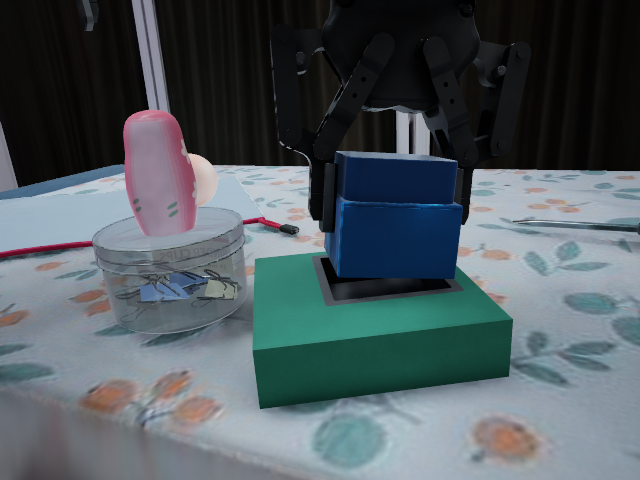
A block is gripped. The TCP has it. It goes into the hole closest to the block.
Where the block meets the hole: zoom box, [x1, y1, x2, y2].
[260, 80, 540, 360]
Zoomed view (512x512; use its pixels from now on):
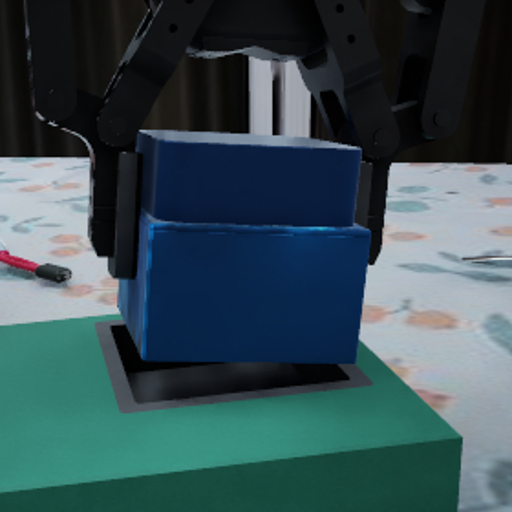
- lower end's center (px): (225, 332)
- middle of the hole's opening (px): (219, 350)
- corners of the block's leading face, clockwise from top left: (116, 305), (290, 309), (357, 364), (142, 361)
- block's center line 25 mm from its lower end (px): (232, 254)
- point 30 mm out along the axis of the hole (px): (216, 261)
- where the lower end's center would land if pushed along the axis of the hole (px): (226, 351)
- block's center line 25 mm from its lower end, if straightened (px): (223, 256)
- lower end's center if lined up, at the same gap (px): (218, 330)
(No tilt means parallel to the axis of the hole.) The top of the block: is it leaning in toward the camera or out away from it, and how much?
Out away from the camera, 6.3 degrees
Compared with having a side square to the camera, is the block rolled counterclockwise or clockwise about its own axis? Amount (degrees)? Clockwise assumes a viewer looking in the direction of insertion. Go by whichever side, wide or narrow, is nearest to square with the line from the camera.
counterclockwise, 14.8°
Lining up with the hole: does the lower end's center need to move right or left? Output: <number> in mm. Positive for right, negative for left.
-2.3
